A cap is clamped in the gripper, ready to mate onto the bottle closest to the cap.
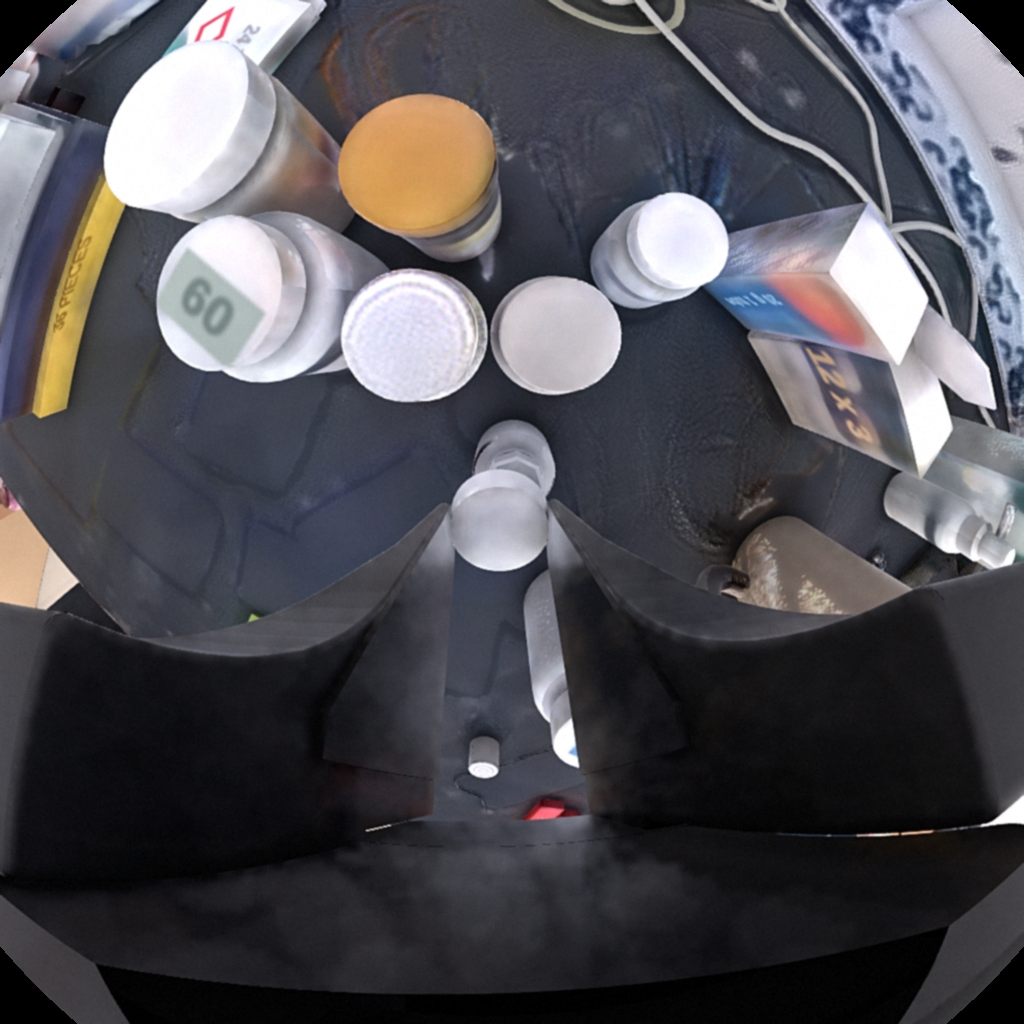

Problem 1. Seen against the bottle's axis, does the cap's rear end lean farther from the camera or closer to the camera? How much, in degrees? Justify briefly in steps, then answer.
Leading end at [499, 510]
10 mm back along its center line: [499, 529]
If it were straight, that would be at [499, 525]
The difference has a component of 4.8 px farther from the camera
At about 3.46 px/mm, that's 4.8 / 3.46 = 1.4 mm
Its rear end leans asin(1.4 / 10) = 8° that way, so its leading end points closer to the camera
Answer: 8° farther
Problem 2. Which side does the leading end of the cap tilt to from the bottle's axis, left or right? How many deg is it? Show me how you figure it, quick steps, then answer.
Leading end at [499, 510]
10 mm back along its center line: [499, 529]
If it were straight, that would be at [499, 525]
The difference has a component of 0.0 px left
At about 3.8 px/mm, that's 0.0 / 3.8 = 0.0 mm
Its rear end leans asin(0.0 / 10) = 0° that way
Answer: 0°
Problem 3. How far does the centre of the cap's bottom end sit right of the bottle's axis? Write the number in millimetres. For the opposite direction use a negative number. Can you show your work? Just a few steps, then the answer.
Leading end at [499, 510], bottle at [514, 486]
Gap along the axis ≈ 34.4 mm
Pushed straight on, it lands at [499, 473]
Its miss has a component of 14.5 px left
Scale that way ≈ 2.83 px/mm
Offset = 14.5 / 2.83 = 5.1 mm
Answer: -5.1
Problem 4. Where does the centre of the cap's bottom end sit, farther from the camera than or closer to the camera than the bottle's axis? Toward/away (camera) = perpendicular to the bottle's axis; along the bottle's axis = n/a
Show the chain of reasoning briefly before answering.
Leading end at [499, 510], bottle at [514, 486]
Gap along the axis ≈ 34.4 mm
Pushed straight on, it lands at [499, 473]
Its miss has a component of 13.6 px closer to the camera
Scale that way ≈ 2.68 px/mm
Offset = 13.6 / 2.68 = 5.1 mm
Answer: closer
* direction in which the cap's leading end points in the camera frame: [-0.03, -0.51, 0.86]
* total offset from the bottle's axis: 7.2 mm
